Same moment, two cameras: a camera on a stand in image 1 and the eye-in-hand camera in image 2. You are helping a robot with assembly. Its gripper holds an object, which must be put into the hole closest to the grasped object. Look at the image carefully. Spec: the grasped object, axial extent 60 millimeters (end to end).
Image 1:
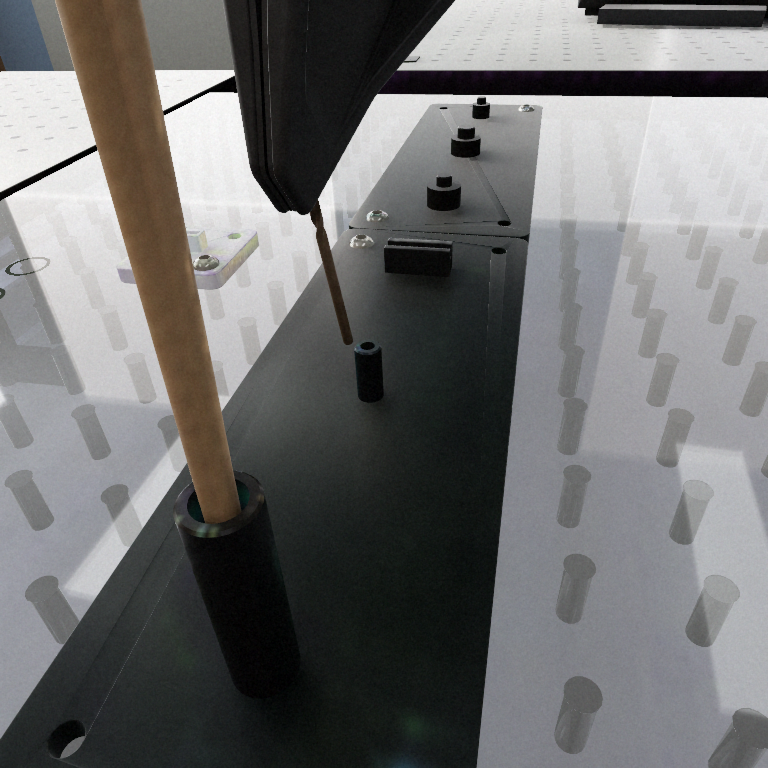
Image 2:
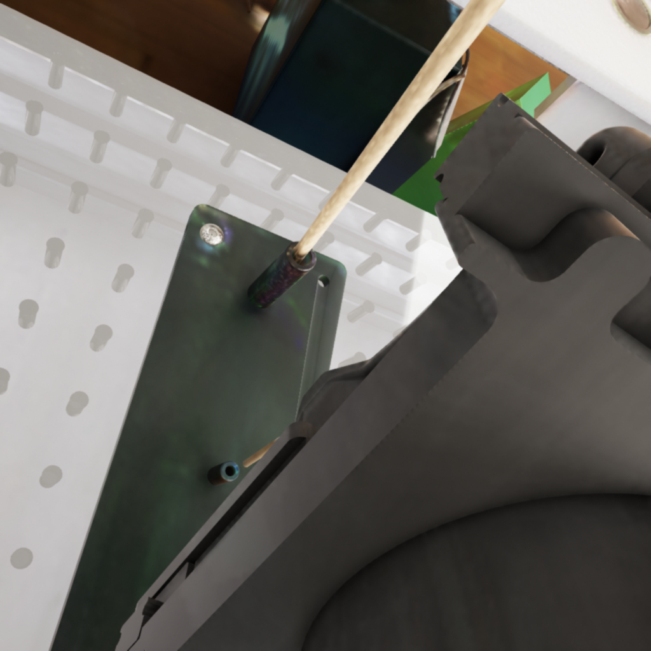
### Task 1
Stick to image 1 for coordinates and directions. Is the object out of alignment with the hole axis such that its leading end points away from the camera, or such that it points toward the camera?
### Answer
away
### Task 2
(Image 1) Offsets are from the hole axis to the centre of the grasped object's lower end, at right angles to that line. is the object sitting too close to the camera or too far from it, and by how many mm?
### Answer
too close to the camera, 1.7 mm
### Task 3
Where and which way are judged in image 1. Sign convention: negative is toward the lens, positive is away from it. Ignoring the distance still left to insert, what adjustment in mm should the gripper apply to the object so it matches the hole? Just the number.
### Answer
1.7
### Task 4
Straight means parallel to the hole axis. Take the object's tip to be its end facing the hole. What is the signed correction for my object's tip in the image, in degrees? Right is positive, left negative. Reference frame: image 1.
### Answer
-7°
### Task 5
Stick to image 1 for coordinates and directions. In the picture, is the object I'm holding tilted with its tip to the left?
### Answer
No
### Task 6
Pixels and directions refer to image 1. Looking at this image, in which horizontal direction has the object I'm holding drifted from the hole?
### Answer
To the left.
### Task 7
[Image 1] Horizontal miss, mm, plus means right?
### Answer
-4.3 mm
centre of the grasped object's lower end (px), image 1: [348, 342]
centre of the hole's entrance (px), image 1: [367, 345]
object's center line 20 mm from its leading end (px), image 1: [330, 272]
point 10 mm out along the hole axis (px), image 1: [365, 308]
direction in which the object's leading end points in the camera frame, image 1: [0.14, 0.68, 0.72]
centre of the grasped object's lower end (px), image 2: [245, 464]
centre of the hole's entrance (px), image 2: [230, 470]
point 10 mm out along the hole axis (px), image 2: [240, 467]
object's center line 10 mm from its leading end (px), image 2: [259, 454]
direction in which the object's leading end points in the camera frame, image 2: [-0.53, 0.45, 0.71]
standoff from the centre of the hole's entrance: 2.5 mm
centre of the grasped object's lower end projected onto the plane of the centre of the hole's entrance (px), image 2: [242, 465]
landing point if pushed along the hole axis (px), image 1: [349, 351]
